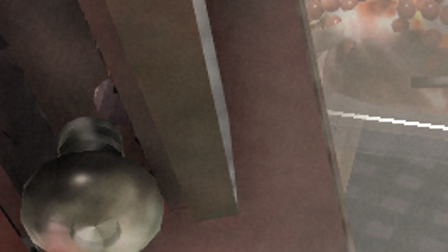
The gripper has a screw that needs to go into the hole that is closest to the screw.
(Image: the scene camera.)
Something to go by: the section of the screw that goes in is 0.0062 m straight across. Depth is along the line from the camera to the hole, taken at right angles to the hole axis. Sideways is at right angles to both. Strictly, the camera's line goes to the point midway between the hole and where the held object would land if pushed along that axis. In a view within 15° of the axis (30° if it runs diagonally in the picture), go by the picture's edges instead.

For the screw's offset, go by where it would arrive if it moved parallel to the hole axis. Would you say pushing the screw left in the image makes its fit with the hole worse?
Yes

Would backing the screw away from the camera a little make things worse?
No

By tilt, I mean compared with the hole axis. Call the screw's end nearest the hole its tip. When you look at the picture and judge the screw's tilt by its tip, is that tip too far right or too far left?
The tip is too far left.

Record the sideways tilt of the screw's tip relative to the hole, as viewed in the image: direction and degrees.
Left, 9°

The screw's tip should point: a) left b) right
b
